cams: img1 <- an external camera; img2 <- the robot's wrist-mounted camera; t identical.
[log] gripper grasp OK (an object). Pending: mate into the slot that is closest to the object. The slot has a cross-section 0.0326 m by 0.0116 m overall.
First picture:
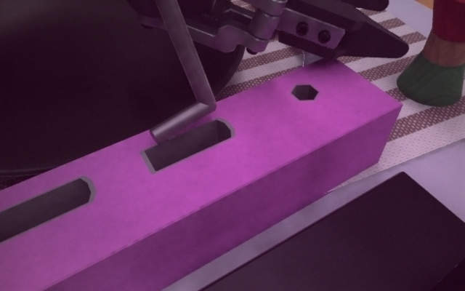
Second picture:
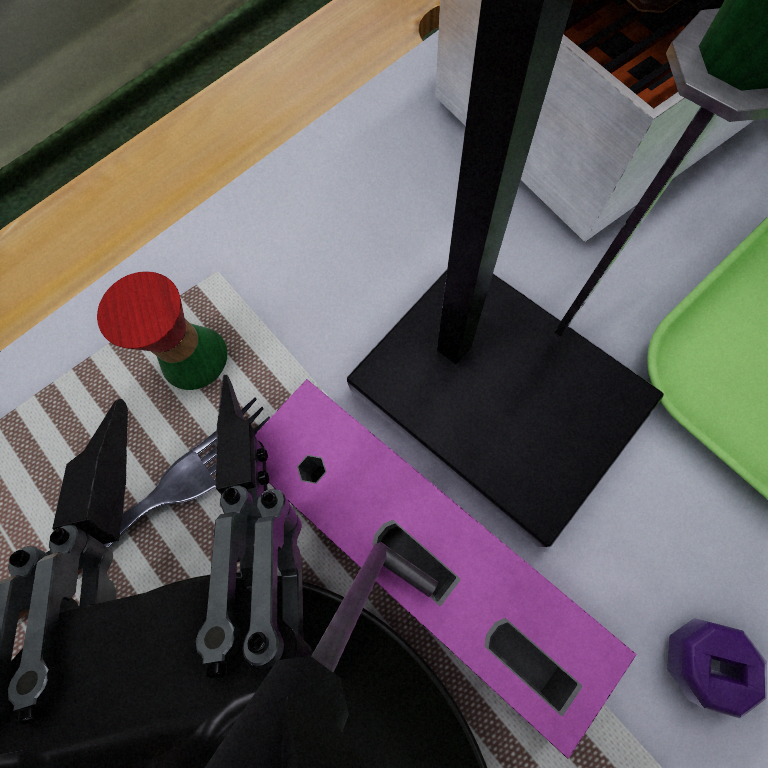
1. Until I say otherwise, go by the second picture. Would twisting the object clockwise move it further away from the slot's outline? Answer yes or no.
No
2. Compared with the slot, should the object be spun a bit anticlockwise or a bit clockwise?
clockwise
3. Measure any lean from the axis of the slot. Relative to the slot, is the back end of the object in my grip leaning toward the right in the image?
No
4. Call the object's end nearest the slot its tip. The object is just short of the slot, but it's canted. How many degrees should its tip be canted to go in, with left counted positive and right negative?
+7.0°
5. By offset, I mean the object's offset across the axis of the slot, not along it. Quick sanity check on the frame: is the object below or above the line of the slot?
Below
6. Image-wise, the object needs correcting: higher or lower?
Higher
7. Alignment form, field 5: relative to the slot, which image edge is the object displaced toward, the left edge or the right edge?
Left edge
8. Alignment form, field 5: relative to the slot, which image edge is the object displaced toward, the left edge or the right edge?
Left edge
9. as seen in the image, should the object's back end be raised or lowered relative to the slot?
it should be raised.
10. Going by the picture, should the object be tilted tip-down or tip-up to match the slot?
tip-down
